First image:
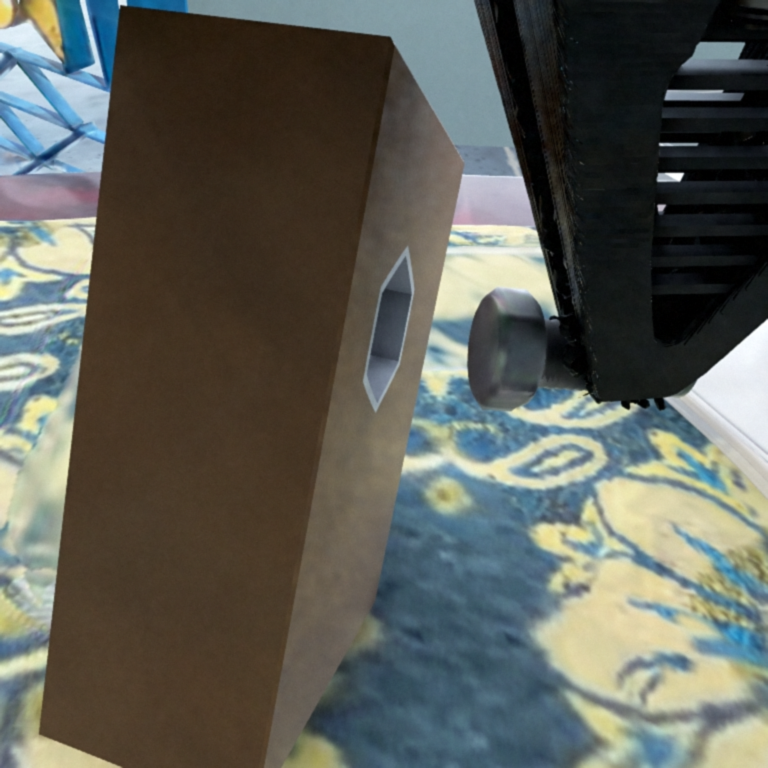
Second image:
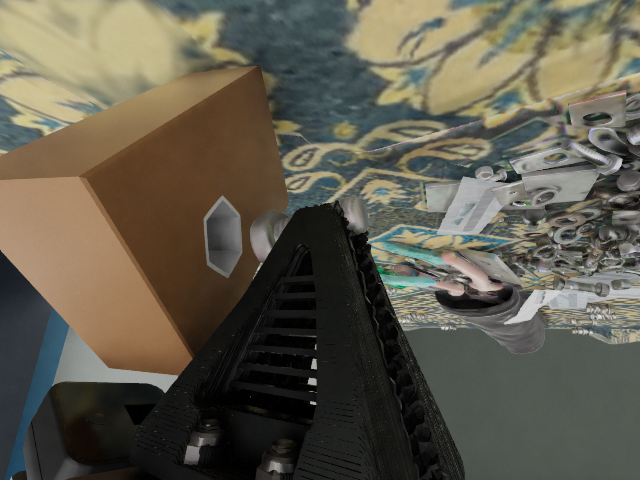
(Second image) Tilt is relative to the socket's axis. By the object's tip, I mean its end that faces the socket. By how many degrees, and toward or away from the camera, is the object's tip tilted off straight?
18 degrees, away from the camera.
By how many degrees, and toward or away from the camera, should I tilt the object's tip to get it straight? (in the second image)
18 degrees, toward the camera.
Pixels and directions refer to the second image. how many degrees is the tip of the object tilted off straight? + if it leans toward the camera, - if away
-18°
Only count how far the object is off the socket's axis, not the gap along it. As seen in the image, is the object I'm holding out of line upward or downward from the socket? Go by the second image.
downward
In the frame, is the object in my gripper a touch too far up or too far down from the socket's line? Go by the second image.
down
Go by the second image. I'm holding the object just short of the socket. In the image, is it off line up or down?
down
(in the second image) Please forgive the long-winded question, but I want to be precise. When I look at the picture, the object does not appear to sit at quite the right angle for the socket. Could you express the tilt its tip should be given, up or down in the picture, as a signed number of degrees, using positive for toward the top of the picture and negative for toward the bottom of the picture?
+14°
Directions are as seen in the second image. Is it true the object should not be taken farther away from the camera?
Yes
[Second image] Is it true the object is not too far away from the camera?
No
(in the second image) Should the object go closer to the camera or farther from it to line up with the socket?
Closer
